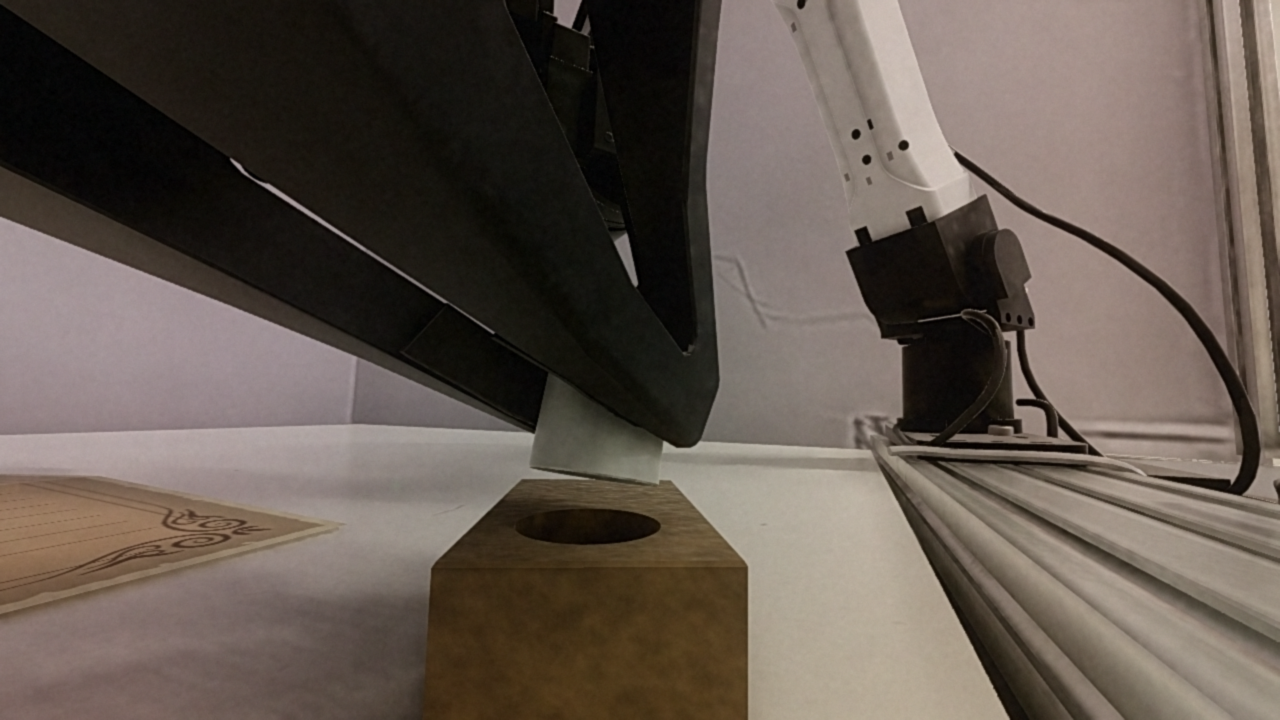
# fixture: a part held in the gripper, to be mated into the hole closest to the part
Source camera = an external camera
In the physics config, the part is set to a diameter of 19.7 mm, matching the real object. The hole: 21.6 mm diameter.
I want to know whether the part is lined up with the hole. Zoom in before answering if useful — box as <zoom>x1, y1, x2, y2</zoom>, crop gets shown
<zoom>430, 280, 740, 590</zoom>
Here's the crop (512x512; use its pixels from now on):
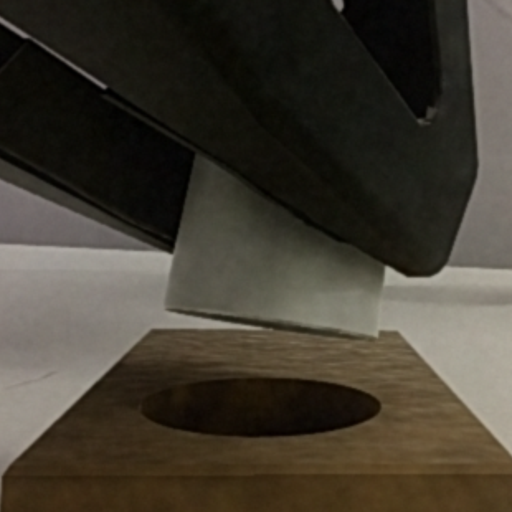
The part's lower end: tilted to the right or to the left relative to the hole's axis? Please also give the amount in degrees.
Left, 7.9 degrees
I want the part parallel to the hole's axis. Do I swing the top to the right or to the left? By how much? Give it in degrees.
Left, 7.9 degrees
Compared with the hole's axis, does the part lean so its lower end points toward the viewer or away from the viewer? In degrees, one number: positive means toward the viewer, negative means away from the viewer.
+10.4
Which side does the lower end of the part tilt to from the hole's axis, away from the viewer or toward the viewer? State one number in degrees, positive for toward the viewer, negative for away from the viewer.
+10.4
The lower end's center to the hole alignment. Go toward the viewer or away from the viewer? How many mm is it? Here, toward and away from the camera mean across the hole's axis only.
Away, 0.1 mm
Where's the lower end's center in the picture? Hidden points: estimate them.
[270, 325]
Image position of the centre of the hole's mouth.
[262, 402]
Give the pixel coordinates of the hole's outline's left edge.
[140, 403]
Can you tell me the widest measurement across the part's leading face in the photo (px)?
218 px
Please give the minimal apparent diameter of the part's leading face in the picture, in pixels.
8 px
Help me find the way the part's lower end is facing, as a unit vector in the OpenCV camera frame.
[-0.14, 0.95, -0.28]
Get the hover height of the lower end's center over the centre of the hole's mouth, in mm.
6.9 mm
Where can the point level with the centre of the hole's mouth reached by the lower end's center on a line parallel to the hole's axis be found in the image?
[267, 403]
